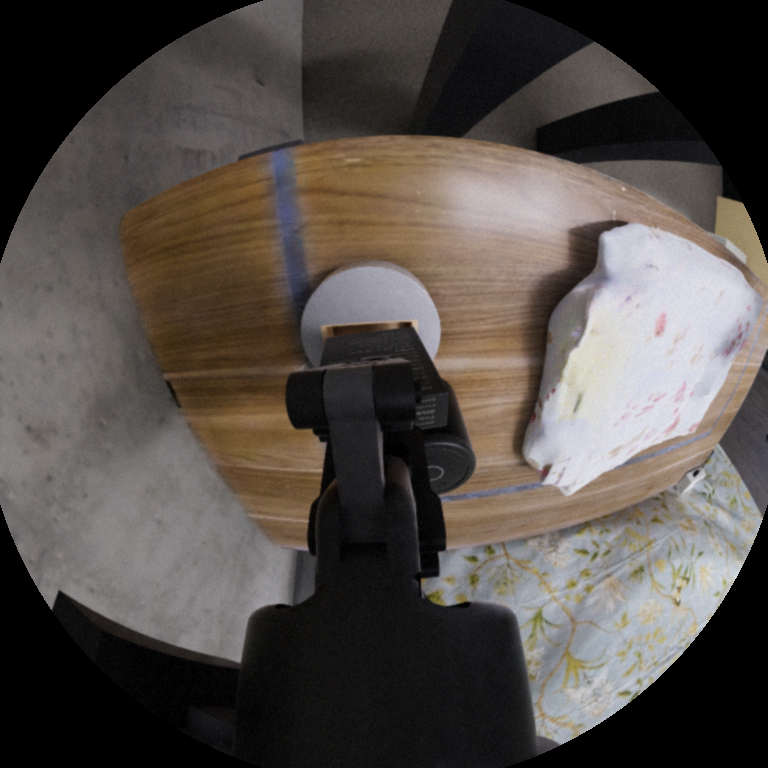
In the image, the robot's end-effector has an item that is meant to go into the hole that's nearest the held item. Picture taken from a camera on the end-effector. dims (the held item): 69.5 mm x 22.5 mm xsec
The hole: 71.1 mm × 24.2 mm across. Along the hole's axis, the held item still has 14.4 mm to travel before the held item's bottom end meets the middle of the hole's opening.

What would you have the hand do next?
Tilt the item's tail end 5 degrees to the left and 3 degrees further from the camera, pivoting on its leading end. Shift the item 1.7 mm to the left. Then slide it straight in.
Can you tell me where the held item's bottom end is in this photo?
[371, 344]
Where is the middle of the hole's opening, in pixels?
[369, 337]
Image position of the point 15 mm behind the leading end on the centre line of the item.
[372, 352]
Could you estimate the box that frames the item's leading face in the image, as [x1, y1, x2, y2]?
[325, 326, 415, 362]
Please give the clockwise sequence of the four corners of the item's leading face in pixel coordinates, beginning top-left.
[325, 337], [413, 326], [415, 351], [330, 362]
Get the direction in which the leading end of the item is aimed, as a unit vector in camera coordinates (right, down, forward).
[-0.10, -0.54, 0.84]
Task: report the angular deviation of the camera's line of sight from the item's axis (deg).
25 degrees
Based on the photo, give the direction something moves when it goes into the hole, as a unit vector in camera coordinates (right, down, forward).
[0.00, -0.57, 0.82]
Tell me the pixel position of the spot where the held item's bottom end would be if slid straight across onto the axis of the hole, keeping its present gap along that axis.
[369, 344]
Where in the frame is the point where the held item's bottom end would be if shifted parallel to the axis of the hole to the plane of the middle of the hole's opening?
[371, 336]
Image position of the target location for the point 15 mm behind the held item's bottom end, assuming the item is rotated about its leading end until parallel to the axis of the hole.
[370, 353]
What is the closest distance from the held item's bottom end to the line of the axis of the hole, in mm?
1.7 mm
